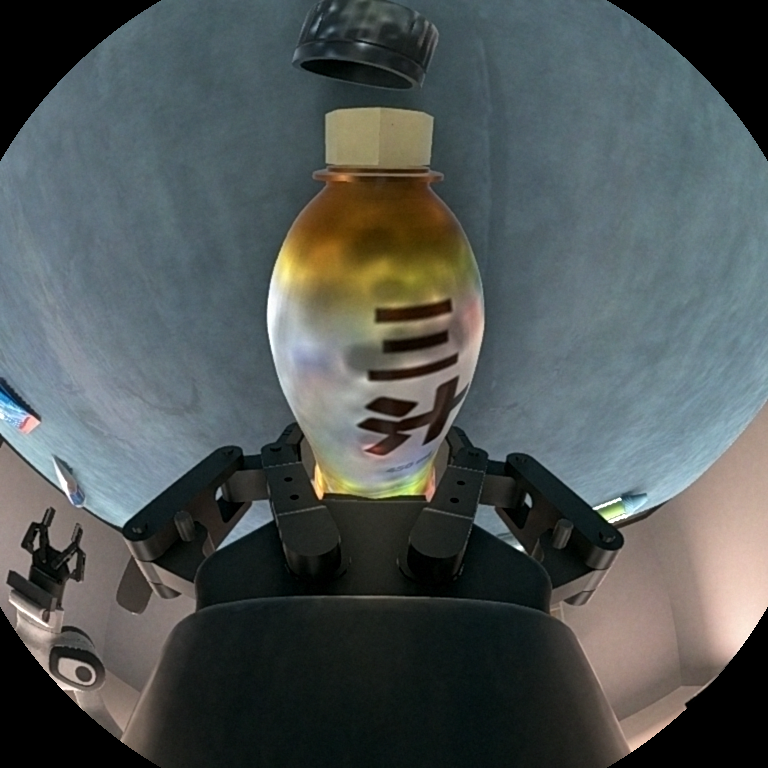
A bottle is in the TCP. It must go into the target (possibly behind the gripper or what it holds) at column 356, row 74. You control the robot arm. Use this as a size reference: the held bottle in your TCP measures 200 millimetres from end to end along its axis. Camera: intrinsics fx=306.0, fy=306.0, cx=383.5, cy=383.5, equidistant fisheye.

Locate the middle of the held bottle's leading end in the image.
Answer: x=379, y=112
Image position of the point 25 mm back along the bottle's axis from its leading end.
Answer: x=377, y=206
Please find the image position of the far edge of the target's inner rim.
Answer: x=356, y=83
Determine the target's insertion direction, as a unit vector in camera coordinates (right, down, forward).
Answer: [0.26, -0.69, -0.68]
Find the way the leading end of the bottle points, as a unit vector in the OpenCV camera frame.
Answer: [0.03, -0.71, -0.70]
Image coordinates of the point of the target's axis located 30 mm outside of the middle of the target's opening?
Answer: x=328, y=183
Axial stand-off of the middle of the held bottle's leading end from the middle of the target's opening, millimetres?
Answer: 9.1 mm
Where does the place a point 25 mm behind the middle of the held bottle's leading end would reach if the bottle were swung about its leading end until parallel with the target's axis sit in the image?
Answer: x=354, y=203
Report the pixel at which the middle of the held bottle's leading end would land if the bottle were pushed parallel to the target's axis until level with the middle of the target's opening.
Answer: x=389, y=80
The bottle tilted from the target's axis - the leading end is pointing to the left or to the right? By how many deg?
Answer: 13° left
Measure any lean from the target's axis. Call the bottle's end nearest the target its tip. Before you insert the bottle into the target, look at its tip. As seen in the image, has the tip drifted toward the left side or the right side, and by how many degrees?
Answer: The left side, 13 degrees
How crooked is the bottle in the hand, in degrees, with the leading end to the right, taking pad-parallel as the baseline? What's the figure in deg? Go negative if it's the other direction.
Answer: -1
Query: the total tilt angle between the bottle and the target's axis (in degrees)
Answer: 14
